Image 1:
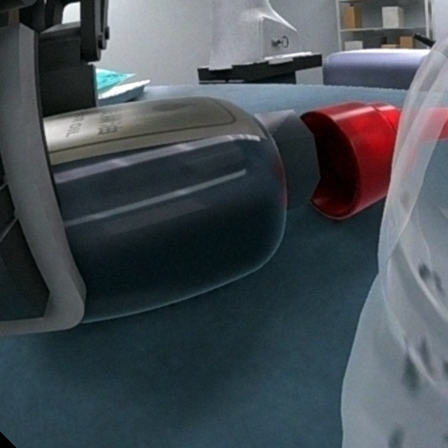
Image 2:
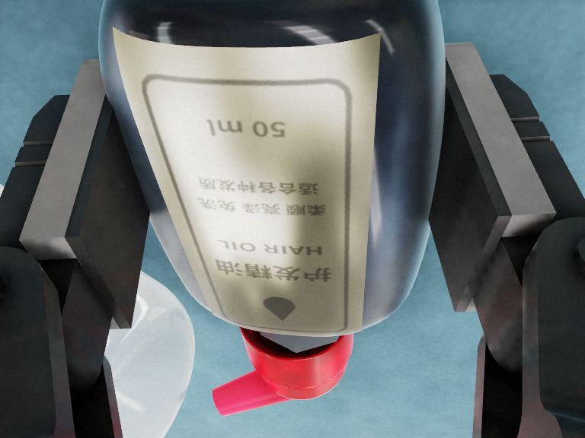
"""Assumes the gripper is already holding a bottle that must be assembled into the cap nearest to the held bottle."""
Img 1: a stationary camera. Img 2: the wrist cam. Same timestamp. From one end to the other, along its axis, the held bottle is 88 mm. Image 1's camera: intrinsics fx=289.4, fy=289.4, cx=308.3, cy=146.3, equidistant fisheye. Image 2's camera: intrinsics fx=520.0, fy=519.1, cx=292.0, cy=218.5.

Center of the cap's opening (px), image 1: [320, 166]
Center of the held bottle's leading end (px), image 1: [290, 157]
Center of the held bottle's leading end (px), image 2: [302, 304]
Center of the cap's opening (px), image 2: [294, 307]
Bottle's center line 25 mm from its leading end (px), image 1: [198, 176]

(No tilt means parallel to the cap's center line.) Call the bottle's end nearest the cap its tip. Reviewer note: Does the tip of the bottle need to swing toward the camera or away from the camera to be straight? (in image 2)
The tip needs to swing 5° toward the camera.

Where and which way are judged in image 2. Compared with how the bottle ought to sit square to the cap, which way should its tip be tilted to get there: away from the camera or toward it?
Toward it
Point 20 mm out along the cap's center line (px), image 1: [256, 190]
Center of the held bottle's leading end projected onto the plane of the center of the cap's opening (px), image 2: [304, 321]

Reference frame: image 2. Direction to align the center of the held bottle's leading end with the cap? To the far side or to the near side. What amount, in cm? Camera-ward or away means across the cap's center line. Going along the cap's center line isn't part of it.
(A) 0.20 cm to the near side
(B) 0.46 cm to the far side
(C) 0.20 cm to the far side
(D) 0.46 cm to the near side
B
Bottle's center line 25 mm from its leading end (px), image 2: [295, 248]
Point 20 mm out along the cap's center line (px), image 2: [287, 261]

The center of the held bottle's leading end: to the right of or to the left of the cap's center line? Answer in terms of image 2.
Right
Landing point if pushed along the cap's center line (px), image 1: [313, 149]

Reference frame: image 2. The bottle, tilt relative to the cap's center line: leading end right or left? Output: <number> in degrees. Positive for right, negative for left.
0
